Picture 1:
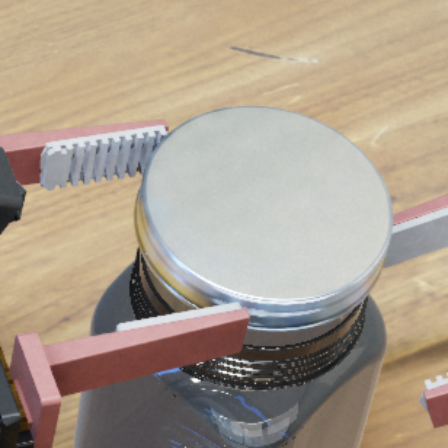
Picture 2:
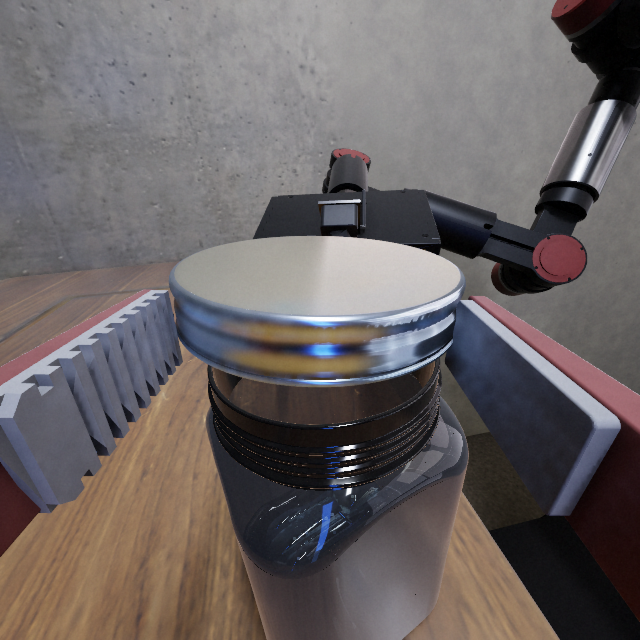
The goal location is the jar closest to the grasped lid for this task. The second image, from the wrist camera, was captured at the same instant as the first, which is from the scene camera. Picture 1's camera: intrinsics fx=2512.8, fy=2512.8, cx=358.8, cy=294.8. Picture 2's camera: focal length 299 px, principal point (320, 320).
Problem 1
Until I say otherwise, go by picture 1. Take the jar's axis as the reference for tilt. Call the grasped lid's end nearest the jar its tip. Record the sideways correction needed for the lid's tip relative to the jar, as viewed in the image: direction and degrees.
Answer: Right, 2°
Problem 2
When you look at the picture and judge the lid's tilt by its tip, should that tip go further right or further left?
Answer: The tip should go further right.
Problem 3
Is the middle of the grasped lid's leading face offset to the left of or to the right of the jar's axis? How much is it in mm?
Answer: Left, 1.0 mm
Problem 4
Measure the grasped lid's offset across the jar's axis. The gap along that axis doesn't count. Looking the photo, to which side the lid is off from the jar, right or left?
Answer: Left
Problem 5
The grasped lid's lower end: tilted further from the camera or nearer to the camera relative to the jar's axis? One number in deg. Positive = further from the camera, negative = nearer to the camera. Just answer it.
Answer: 3
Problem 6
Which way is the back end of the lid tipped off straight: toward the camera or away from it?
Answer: The back end is tipped toward the camera.
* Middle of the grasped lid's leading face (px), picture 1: (258, 231)
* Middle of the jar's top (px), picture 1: (255, 260)
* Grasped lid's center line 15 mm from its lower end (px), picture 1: (266, 202)
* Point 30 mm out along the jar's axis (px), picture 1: (268, 198)
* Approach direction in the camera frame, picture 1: [-0.17, 0.65, 0.74]
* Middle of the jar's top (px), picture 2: (322, 344)
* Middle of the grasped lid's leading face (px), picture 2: (317, 308)
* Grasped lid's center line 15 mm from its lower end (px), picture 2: (318, 262)
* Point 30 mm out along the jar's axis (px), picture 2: (317, 258)
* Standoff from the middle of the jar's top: 13.8 mm
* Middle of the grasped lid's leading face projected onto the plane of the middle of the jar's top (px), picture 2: (320, 345)
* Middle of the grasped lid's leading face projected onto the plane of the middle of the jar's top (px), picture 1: (252, 259)
